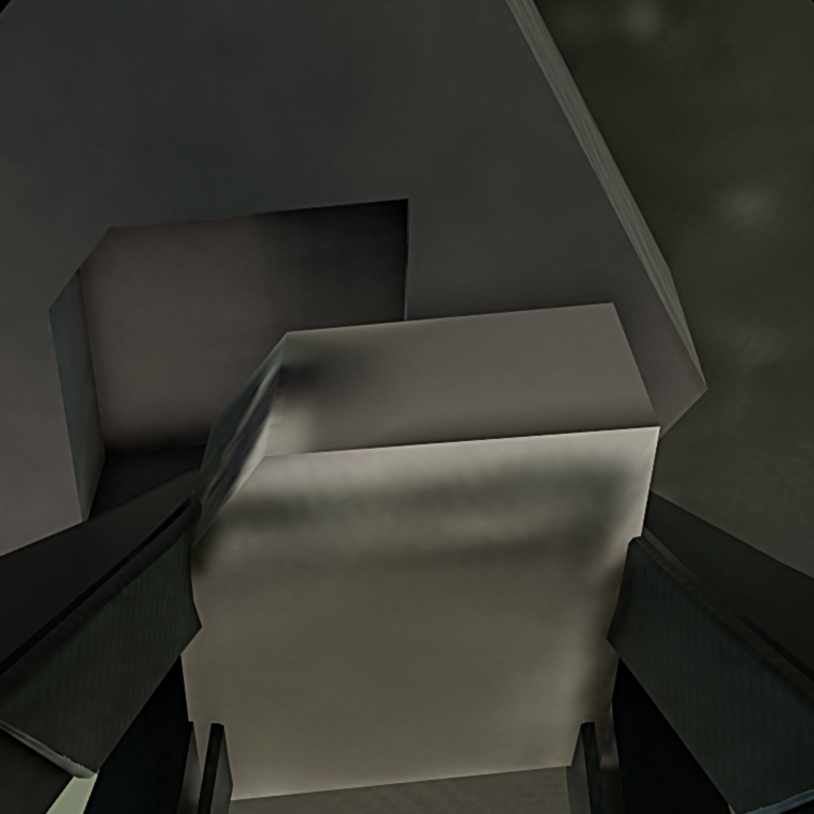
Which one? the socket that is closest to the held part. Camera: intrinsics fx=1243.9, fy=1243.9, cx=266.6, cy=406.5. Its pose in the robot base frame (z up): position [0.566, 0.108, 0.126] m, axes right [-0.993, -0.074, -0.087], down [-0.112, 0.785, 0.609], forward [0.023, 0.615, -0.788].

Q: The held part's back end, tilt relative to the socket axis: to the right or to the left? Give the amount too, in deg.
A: 1° left

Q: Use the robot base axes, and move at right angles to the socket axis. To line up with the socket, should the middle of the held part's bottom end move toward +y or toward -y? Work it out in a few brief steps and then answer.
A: Move to the right ≈ -17.1 mm, along [-1.00, -0.02, 0.00]
Move further from the camera ≈ 4.0 mm, along [-0.02, 1.00, 0.00]
y: -17.1 × -0.02 + 4.0 × 1.0 = 4.3 mm
Answer: +y

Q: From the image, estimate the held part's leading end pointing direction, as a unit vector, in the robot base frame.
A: [-0.02, 0.16, -0.99]

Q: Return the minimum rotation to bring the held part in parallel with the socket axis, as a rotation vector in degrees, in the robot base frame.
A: [-9, -1, 0]

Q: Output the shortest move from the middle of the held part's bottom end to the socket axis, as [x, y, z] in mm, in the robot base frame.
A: [17.1, 4.3, 0.0]

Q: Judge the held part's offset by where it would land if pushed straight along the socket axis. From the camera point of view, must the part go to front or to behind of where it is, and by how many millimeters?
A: To behind, 4.0 mm

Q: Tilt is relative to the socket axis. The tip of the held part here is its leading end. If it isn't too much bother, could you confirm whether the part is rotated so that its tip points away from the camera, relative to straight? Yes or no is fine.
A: Yes

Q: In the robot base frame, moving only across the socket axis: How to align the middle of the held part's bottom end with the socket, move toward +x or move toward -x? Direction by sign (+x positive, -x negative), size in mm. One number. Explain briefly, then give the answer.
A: Move to the right ≈ -17.1 mm, along [-1.00, -0.02, 0.00]
Move further from the camera ≈ 4.0 mm, along [-0.02, 1.00, 0.00]
x: -17.1 × -1.0 + 4.0 × -0.02 = 17.0 mm
Answer: +17.0

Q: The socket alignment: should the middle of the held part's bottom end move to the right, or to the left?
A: Left

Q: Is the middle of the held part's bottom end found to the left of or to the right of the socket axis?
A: Right
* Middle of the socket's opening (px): (228, 384)
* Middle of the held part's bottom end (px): (397, 509)
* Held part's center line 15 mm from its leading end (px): (397, 615)
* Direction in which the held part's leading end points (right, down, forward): [0.09, -0.47, 0.88]
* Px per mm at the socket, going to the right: 9.7
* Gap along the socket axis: 20.9 mm
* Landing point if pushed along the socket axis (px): (398, 369)
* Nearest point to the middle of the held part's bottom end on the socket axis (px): (202, 522)
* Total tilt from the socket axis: 9°
